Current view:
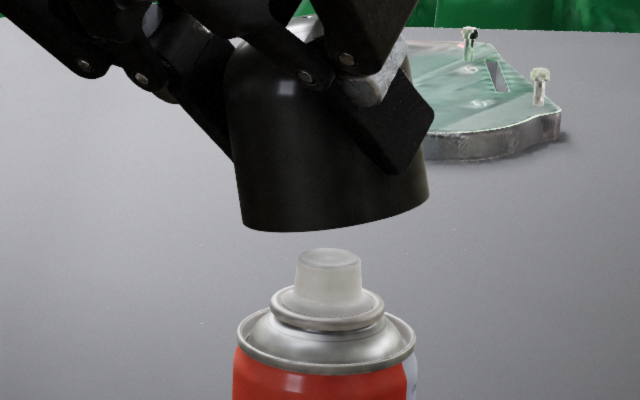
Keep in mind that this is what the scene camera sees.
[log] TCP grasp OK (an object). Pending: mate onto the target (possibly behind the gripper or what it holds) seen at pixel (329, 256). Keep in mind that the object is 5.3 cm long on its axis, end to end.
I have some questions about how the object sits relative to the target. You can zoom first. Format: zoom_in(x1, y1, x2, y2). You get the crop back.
zoom_in(180, 50, 450, 320)
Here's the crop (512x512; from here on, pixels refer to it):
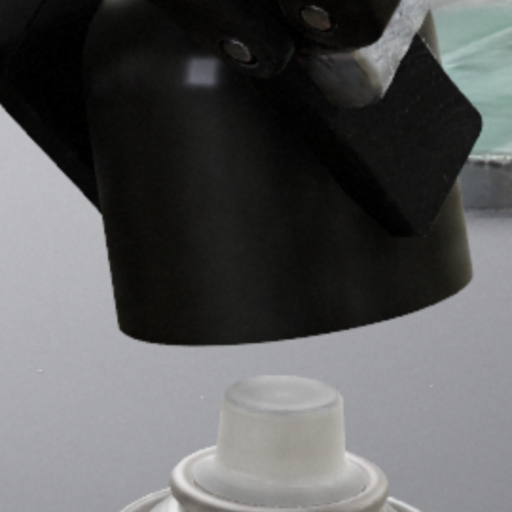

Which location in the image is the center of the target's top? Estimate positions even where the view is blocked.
(283, 392)

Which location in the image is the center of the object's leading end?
(295, 299)

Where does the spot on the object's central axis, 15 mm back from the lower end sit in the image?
(280, 198)

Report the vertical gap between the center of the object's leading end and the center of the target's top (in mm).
15 mm

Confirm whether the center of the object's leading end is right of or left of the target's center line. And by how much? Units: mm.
right, 1 mm

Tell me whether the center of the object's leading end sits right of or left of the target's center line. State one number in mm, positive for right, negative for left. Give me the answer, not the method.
1

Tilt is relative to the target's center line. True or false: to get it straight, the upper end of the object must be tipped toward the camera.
True

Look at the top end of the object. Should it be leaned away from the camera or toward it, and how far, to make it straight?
Toward the camera, 5 degrees
